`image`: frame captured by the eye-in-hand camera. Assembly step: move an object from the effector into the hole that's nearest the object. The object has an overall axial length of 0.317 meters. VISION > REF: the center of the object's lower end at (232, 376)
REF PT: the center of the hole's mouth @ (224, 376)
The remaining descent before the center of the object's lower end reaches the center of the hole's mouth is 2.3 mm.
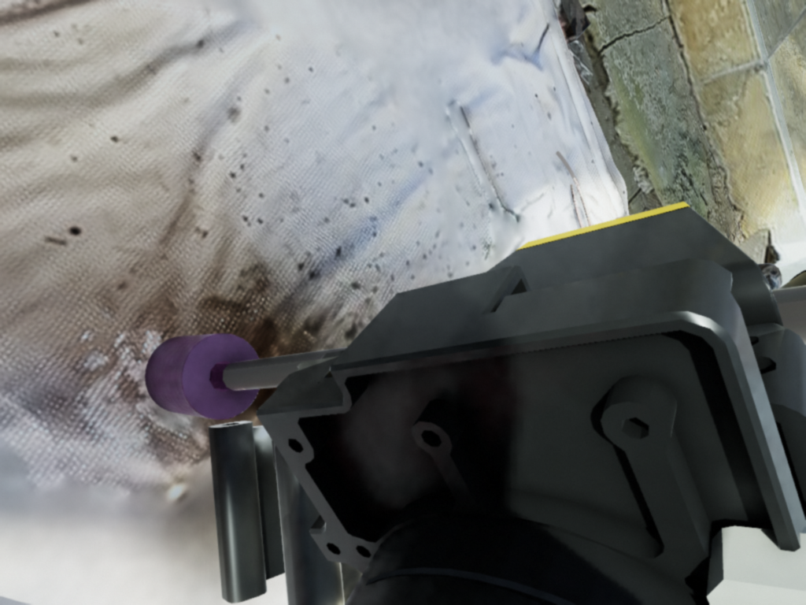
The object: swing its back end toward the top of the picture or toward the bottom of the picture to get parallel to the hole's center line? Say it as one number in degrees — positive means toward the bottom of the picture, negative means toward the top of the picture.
4
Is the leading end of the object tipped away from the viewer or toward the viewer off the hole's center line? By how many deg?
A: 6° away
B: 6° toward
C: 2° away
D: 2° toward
B
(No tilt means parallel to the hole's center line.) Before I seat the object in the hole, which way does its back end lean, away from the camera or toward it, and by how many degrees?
Away from the camera, by 6 degrees.
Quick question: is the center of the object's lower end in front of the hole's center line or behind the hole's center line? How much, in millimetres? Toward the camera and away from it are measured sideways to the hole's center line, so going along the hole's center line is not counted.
Behind, 2.9 mm
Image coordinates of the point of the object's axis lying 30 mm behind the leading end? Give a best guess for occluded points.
(276, 372)
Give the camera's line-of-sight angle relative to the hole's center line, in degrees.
26°
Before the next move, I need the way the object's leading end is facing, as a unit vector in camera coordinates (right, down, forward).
[-0.74, 0.13, 0.65]
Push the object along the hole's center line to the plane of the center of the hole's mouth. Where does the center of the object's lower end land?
(230, 376)
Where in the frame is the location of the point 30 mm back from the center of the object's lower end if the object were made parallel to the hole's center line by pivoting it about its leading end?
(269, 378)
